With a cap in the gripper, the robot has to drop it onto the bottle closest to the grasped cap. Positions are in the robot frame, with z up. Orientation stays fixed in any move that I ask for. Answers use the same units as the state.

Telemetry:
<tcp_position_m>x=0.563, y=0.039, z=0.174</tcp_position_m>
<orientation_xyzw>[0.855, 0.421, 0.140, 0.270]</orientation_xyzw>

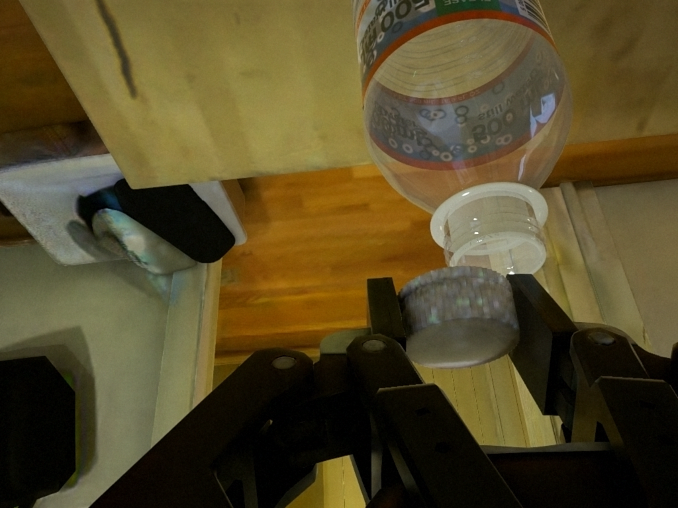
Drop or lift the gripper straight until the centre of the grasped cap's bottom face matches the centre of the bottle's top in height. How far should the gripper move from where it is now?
x=0.000, y=0.000, z=-0.006
